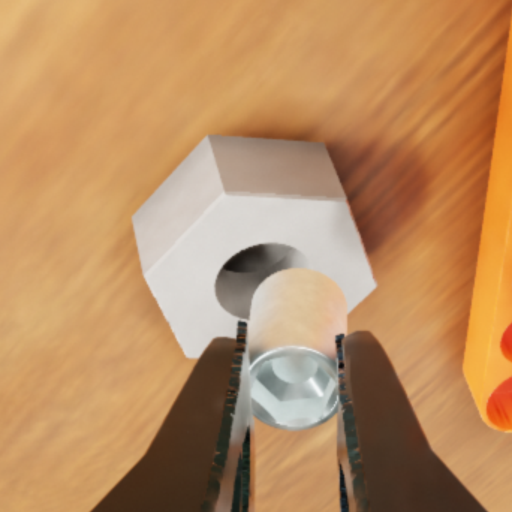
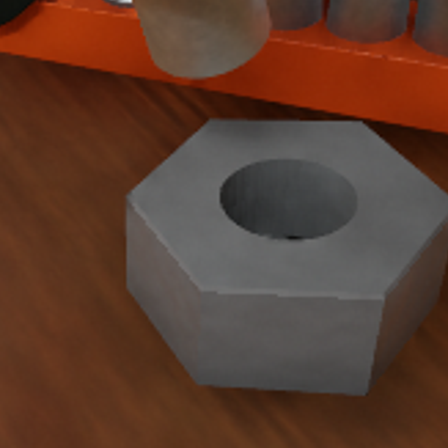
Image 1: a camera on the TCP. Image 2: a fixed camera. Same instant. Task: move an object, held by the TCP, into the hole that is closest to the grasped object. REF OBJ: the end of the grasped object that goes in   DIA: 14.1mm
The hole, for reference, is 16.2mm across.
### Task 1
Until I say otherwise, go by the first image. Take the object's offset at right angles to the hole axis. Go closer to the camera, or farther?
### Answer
Farther.
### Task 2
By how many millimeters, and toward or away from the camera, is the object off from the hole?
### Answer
10.4 mm toward the camera.
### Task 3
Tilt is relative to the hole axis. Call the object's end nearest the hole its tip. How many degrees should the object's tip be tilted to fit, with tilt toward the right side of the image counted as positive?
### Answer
-11°
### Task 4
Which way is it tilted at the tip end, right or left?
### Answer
right
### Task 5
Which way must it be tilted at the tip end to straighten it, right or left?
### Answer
left
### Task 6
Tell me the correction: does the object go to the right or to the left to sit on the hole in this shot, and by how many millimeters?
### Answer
To the left, 3.9 millimeters
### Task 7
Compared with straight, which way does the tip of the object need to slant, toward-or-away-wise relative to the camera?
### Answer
Toward the camera
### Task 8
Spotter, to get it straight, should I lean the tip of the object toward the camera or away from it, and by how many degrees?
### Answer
Toward the camera, 12°
